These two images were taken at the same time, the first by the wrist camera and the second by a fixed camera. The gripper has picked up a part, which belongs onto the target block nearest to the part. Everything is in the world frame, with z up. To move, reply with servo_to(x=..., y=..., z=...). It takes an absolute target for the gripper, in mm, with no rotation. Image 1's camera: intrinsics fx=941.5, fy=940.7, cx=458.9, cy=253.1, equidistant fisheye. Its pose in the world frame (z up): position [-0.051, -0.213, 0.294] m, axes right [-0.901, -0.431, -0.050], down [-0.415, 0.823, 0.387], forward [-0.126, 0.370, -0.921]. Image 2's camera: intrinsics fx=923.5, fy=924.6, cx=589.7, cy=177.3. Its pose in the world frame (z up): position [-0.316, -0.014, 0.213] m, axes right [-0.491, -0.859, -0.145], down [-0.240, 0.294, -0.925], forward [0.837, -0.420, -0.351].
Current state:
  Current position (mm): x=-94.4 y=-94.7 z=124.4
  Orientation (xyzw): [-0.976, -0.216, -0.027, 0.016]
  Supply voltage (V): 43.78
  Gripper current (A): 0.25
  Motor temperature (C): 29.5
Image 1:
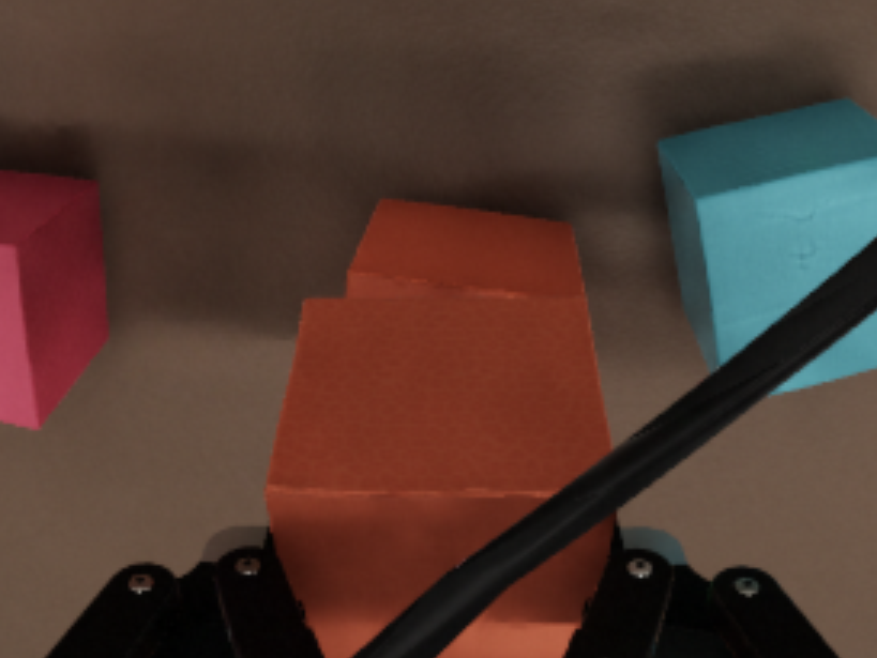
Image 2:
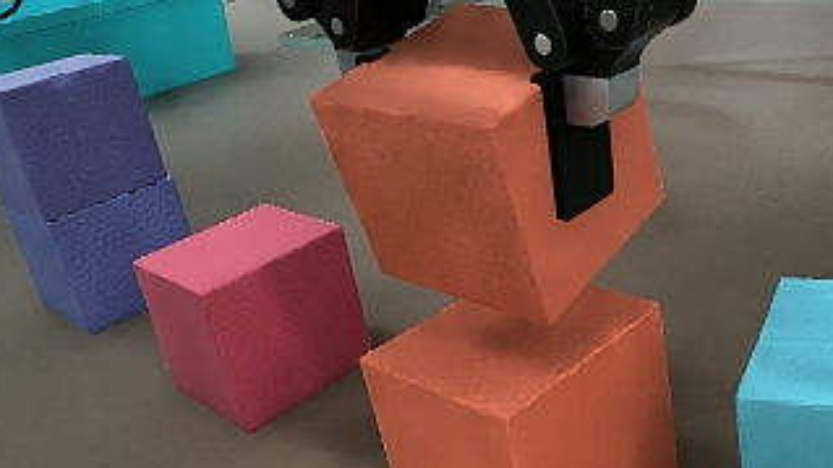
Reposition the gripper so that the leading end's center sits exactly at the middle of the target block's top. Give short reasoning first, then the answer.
Now at x=-94.4 y=-94.7 z=124.4
Move by x=-6.3 y=11.6 z=-22.3
x: -94.4 - 6.3 = -100.7
y: -94.7 + 11.6 = -83.1
z: 124.4 - 22.3 = 102.1
Final answer: servo_to(x=-100.7, y=-83.1, z=102.1)
